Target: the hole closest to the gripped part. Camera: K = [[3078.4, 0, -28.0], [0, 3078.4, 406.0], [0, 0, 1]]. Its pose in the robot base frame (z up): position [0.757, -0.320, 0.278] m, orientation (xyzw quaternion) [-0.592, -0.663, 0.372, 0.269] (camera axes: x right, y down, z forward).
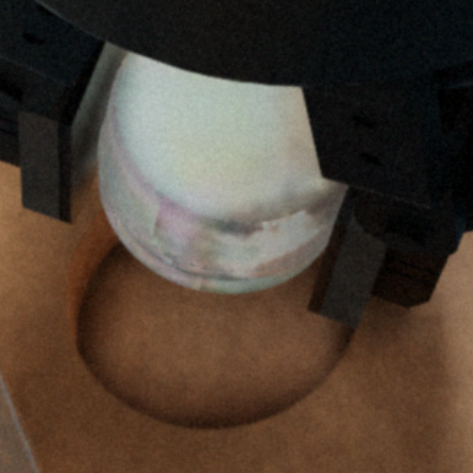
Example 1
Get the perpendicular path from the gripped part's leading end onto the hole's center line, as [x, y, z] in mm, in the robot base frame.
[7.5, -1.7, -4.4]
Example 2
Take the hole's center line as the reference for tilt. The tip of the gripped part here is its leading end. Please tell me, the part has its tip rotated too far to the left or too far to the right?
Too far to the left.
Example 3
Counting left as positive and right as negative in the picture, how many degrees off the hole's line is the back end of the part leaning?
-11°
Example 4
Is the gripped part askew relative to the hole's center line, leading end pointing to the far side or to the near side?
far side
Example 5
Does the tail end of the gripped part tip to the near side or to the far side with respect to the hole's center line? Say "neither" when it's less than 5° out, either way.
neither
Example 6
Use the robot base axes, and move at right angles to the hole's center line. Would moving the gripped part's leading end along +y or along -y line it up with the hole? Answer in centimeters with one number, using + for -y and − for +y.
0.17
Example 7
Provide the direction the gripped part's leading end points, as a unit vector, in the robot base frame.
[-0.50, -0.19, -0.84]
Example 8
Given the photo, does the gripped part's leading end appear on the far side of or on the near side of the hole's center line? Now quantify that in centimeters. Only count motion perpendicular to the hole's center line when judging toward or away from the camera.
far side, 0.82 cm
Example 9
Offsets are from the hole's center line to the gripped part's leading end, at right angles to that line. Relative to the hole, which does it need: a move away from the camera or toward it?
toward
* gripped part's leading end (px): [221, 181]
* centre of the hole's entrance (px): [212, 291]
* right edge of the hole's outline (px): [361, 266]
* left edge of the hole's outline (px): [64, 317]
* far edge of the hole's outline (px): [190, 162]
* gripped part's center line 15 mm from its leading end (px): [235, 124]
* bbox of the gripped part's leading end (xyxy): [97, 70, 344, 295]
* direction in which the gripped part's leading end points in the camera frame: [-0.04, 0.39, 0.92]
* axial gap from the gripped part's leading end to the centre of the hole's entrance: 1.38 cm
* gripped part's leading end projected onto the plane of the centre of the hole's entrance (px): [229, 231]
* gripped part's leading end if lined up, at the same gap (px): [203, 243]
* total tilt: 11°
